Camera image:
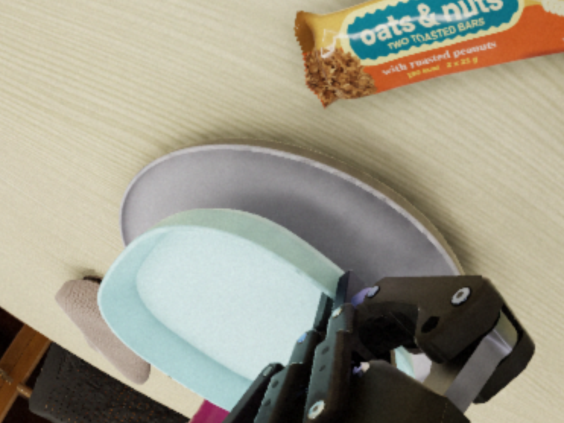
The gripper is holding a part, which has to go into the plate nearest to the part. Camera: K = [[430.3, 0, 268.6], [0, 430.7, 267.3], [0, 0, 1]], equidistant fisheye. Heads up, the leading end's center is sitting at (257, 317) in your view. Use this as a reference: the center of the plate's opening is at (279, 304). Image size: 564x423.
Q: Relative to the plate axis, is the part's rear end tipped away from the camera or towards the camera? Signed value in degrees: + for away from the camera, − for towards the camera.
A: -4
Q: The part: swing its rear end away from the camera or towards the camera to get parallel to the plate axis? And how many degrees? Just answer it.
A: 4° away
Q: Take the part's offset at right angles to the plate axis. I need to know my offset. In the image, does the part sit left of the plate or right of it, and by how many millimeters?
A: Left of it, 9.6 mm
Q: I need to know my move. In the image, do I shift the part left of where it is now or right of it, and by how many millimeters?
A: Right of it, 9.6 mm
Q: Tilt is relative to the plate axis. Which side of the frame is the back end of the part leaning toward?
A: Right
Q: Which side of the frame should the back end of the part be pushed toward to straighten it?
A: Left
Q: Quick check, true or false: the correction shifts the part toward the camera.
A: False
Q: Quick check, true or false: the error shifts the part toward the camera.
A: True
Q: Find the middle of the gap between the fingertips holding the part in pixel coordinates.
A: (349, 294)
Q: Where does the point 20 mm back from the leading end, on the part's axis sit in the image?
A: (247, 342)
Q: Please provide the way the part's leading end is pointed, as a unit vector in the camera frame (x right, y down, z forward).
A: [0.32, -0.71, 0.62]
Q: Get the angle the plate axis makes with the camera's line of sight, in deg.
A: 60
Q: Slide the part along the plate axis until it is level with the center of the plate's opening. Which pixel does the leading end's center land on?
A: (272, 285)
